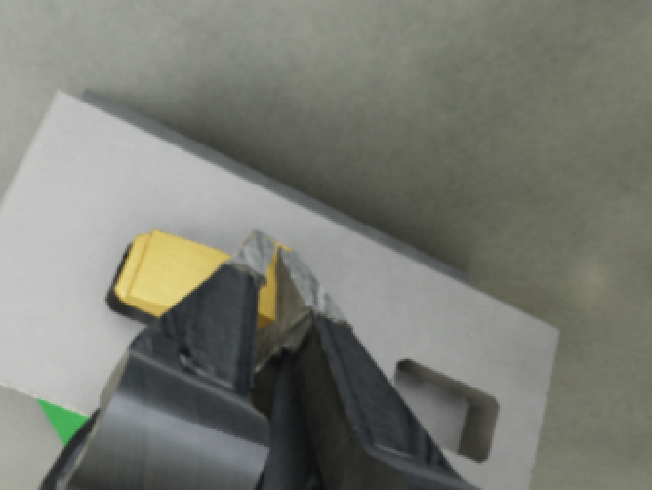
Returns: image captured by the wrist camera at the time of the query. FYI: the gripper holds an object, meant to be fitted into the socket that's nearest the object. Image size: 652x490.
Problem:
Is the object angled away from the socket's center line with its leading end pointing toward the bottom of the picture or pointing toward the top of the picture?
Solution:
Down
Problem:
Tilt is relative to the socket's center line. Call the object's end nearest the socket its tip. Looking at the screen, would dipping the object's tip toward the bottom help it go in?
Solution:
No
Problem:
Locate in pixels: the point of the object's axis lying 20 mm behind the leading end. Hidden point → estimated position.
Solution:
(223, 260)
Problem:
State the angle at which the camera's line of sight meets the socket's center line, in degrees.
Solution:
16°
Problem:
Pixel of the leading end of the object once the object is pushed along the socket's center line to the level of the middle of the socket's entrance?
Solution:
(180, 297)
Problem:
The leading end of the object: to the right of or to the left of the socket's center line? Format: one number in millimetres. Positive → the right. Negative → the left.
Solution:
0
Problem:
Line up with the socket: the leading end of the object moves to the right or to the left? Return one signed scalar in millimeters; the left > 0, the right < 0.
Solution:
0
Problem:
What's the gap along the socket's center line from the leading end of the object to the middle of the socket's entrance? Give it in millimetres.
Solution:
8 mm
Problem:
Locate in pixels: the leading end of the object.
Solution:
(188, 292)
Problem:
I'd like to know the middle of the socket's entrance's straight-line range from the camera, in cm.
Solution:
15.4 cm
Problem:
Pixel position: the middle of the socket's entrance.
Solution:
(180, 298)
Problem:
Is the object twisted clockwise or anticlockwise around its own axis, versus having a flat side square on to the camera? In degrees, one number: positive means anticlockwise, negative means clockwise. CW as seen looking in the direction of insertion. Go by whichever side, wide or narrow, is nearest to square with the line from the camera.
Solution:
+25
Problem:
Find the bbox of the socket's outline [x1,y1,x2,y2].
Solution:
[101, 236, 254, 359]
